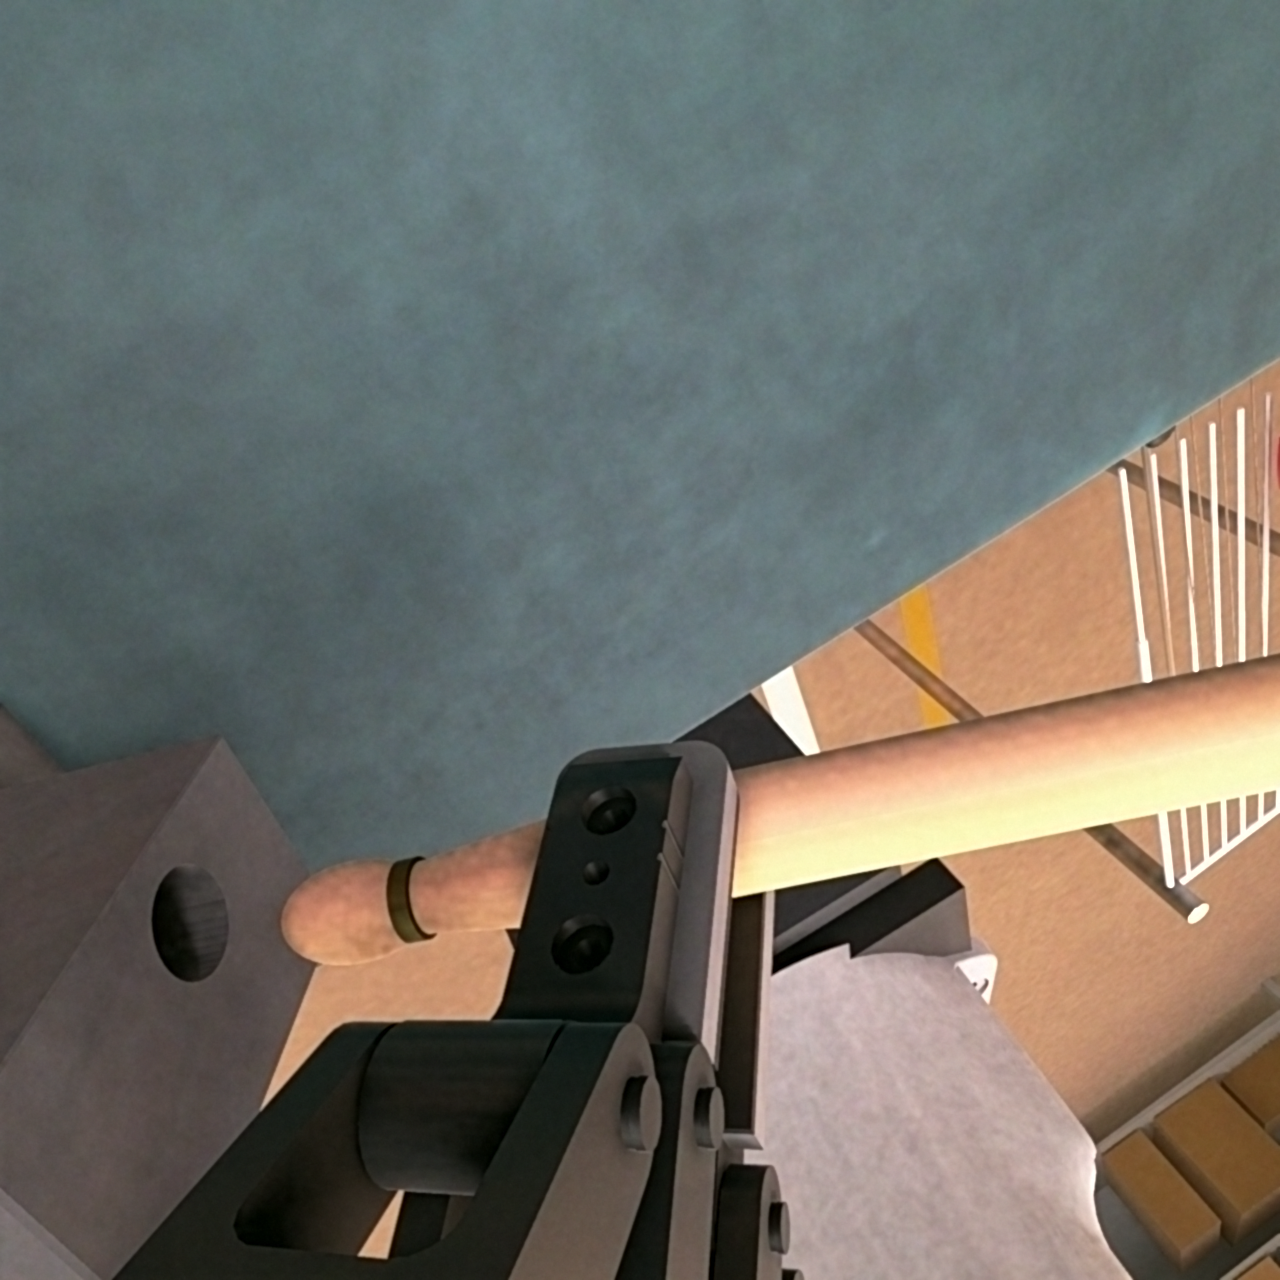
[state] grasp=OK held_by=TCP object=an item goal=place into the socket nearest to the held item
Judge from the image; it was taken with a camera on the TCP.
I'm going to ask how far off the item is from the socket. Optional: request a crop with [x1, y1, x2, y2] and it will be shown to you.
[70, 640, 590, 1160]
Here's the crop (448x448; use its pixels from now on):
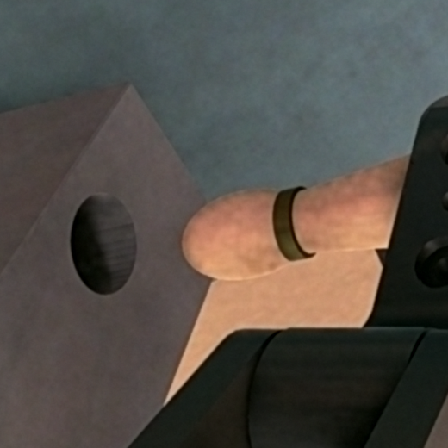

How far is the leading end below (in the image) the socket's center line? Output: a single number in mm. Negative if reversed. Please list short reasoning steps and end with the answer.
Leading end at (187, 246), socket at (105, 242)
Gap along the axis ≈ 15.0 mm
Pushed straight in, it lands at (106, 263)
Its miss has a component of 20.3 px toward the bottom of the picture
Scale that way ≈ 6.18 px/mm
Offset = 20.3 / 6.18 = 3.3 mm
=> 3.3

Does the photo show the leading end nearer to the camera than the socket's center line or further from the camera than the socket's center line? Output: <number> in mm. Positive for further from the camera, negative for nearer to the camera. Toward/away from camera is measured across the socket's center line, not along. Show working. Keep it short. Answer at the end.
Leading end at (187, 246), socket at (105, 242)
Gap along the axis ≈ 15.0 mm
Pushed straight in, it lands at (106, 263)
Its miss has a component of 1.1 px nearer to the camera
Scale that way ≈ 4.04 px/mm
Offset = 1.1 / 4.04 = 0.3 mm
=> -0.3

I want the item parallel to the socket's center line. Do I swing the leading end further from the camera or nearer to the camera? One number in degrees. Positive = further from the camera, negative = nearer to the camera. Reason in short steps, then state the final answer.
If it were straight, the item would be seen about 58° from end-on
It's seen about 58° from end-on
Its back end leans 58 - 58 = 0°
=> 0
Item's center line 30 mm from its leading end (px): (360, 210)
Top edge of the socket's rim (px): (99, 192)
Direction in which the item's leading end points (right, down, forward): [-0.96, 0.23, 0.17]
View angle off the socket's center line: 53°
